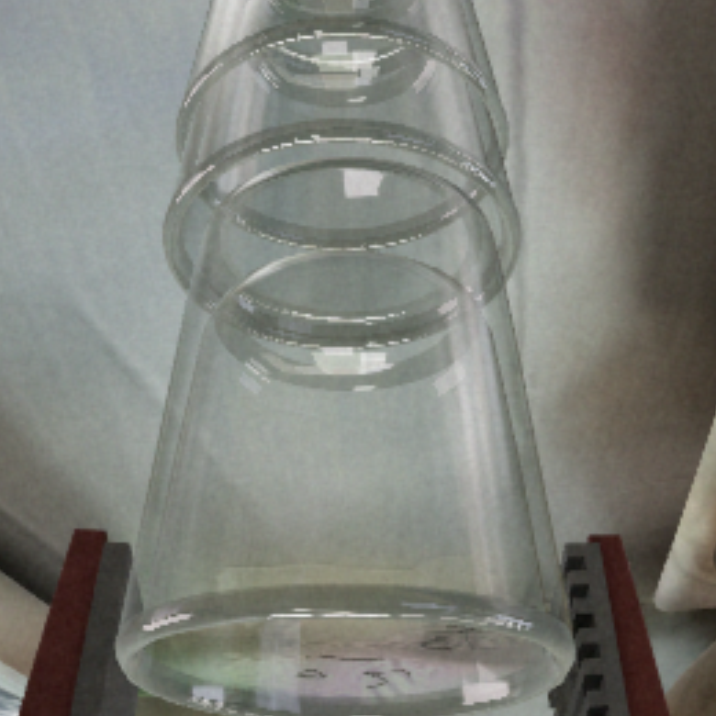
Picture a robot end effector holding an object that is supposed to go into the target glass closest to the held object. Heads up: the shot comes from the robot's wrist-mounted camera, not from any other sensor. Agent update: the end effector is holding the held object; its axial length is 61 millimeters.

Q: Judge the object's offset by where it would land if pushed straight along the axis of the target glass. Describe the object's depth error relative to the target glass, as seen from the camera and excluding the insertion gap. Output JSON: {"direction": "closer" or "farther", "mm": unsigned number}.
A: {"direction": "closer", "mm": 7}

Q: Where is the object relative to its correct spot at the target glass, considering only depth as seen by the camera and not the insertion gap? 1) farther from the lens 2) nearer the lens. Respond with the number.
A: 2

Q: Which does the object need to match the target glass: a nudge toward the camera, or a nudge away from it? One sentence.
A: It needs a nudge away from the camera.

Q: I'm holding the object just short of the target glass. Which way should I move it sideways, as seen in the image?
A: Left.

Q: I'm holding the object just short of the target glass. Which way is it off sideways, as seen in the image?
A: Right.
